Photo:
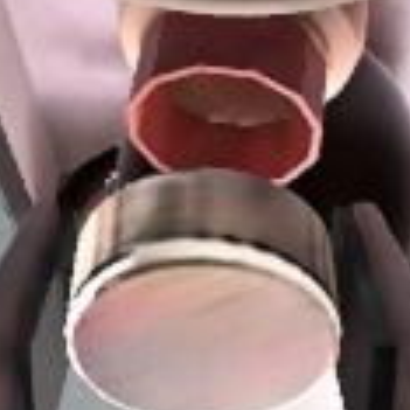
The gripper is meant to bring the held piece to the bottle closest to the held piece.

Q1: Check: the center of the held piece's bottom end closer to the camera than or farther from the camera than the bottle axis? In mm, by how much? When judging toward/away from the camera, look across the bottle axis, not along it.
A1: Closer, 0.5 mm
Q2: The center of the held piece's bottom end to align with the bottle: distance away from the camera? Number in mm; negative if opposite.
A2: 0.5
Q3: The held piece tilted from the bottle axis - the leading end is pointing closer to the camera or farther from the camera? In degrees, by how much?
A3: Farther, 11 degrees
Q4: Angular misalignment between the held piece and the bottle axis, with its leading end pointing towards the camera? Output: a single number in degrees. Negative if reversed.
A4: -11
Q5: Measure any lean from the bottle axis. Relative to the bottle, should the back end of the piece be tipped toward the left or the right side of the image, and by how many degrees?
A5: Toward the left side, 6 degrees
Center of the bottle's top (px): (222, 133)
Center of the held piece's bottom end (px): (204, 256)
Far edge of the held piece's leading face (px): (195, 334)
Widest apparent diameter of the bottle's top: 195 px
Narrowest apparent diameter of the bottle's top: 120 px
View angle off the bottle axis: 52 degrees
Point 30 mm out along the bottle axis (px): (199, 278)
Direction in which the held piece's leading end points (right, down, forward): [0.01, -0.69, 0.73]
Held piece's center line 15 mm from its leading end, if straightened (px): (191, 339)
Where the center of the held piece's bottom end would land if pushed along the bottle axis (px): (224, 131)
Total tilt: 13 degrees
